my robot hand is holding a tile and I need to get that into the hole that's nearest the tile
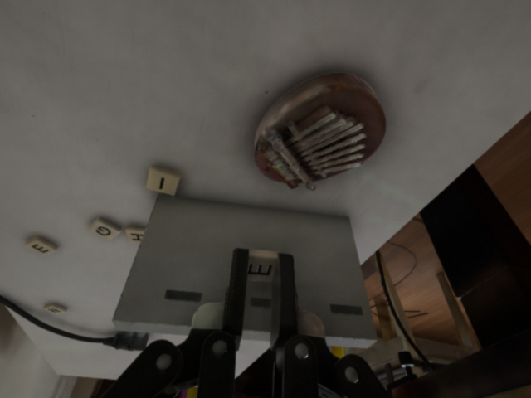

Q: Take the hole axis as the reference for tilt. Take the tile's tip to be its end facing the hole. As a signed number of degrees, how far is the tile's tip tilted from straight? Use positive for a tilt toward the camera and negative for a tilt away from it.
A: +7°
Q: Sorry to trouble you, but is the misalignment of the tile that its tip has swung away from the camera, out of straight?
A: No
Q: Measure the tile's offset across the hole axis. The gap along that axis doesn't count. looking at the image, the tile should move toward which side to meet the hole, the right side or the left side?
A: the right side
